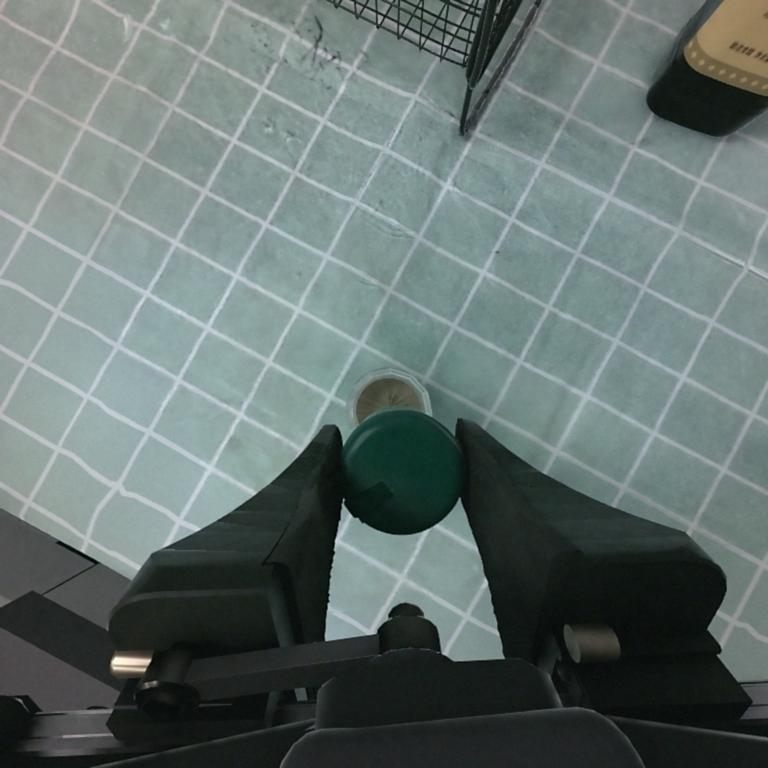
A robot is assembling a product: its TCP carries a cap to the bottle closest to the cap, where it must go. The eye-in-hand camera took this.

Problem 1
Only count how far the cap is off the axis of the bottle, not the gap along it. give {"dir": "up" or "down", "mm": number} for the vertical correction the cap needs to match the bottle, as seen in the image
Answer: {"dir": "up", "mm": 14.1}
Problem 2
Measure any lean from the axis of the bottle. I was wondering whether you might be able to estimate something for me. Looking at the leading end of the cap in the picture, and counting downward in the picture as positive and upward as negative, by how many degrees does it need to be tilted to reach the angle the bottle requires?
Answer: +8°
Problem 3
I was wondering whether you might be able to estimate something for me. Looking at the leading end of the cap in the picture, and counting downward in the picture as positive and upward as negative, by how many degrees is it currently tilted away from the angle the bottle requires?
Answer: -8°
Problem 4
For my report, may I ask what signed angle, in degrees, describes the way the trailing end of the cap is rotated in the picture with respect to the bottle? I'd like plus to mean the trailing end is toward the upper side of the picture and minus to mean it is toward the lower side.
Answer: -8°
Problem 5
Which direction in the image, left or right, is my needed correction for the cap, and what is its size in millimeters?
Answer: Left, 3.7 mm
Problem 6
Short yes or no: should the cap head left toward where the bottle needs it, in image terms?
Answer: Yes
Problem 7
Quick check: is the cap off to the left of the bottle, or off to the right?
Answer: It's off to the right.
